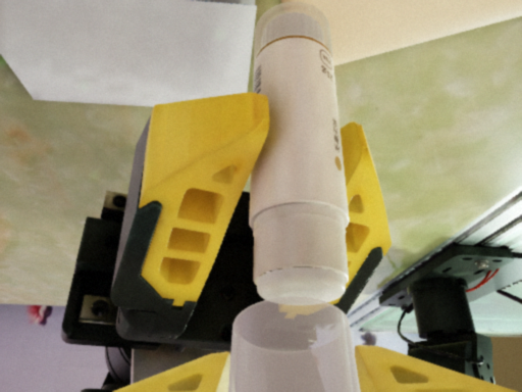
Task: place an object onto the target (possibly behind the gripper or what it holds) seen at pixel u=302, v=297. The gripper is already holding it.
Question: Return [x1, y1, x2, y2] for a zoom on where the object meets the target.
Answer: [160, 182, 370, 392]
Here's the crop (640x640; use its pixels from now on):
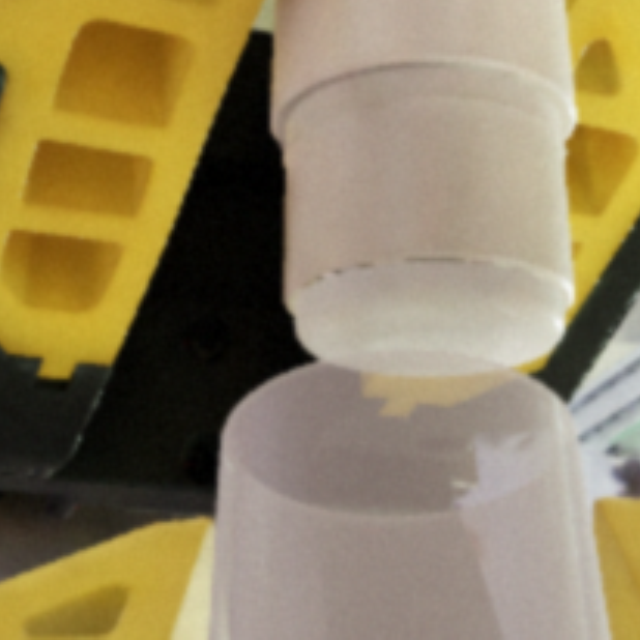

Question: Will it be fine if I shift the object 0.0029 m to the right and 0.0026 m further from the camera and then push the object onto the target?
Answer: No. Swing the object's tail end 15° further from the camera, pivoting on its leading end. Then make that move, and push it straight on.
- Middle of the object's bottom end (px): (397, 442)
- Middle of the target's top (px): (432, 351)
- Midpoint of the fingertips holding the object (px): (405, 569)
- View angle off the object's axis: 62°
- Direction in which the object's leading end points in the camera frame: [0.00, -0.71, 0.70]
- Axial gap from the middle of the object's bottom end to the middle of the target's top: 0.0072 m
